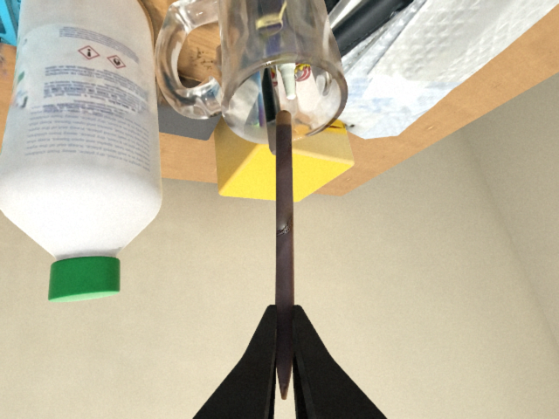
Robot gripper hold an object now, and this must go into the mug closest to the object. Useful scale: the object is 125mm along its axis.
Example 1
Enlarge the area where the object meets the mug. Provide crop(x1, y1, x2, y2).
crop(130, 0, 410, 280)
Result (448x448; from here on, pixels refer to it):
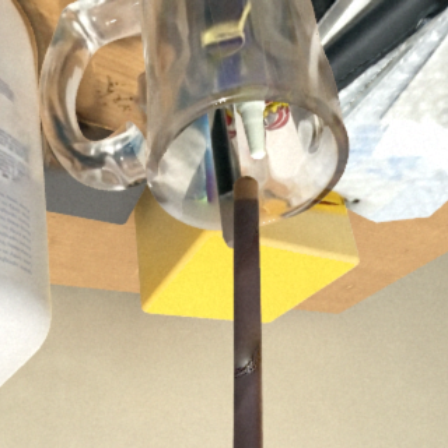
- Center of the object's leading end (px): (246, 181)
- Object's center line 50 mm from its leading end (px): (246, 328)
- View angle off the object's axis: 51 degrees
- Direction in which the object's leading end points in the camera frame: [0.00, -0.94, 0.33]
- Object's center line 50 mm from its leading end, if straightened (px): (272, 326)
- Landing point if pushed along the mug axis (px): (240, 148)
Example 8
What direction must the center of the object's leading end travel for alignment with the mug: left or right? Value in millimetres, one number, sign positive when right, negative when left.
1.3
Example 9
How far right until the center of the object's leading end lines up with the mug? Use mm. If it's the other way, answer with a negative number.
1.3
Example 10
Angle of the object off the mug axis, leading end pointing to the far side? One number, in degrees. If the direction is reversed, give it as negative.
1
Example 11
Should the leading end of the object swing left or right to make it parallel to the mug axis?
Left
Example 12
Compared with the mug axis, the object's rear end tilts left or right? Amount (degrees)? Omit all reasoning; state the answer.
Left, 8 degrees
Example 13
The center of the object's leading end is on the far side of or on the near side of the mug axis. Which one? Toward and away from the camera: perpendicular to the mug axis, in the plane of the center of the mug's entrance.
Near side
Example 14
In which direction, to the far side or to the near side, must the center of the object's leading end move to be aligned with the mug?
Far side
